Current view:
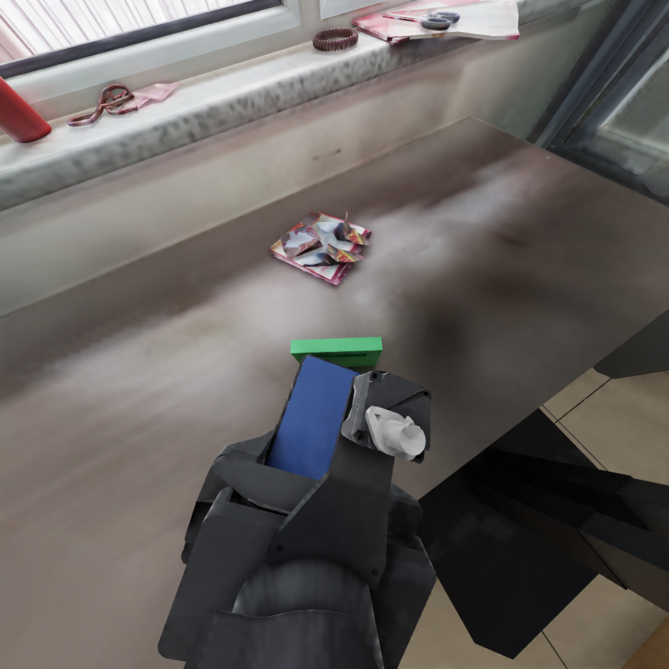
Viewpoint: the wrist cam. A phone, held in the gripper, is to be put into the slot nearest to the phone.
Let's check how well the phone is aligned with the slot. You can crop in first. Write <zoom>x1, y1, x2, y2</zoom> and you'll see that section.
<zoom>250, 330, 420, 500</zoom>
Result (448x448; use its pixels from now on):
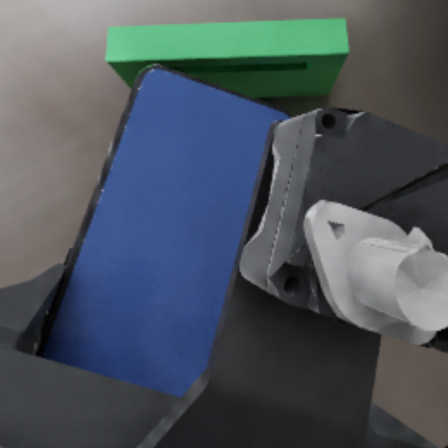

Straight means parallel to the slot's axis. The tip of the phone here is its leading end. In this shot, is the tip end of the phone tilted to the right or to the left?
It's tilted to the right.

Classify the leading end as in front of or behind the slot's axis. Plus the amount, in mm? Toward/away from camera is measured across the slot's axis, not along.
Hard to tell from this view: somewhere between 11 mm in front and 1 mm behind. A closer look or another angle would help.

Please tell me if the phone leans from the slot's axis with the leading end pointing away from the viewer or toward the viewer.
away

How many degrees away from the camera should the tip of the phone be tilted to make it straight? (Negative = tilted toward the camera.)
-10°

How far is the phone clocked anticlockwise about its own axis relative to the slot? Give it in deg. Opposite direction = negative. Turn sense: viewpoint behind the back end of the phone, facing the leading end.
-19

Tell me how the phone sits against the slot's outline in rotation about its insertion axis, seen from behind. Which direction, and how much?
Clockwise, 19 degrees
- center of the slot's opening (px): (228, 68)
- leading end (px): (222, 88)
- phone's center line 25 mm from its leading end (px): (208, 141)
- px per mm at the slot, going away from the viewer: 0.6
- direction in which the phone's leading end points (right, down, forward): [0.24, -0.81, 0.54]
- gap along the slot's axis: 12 mm
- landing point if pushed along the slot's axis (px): (222, 63)
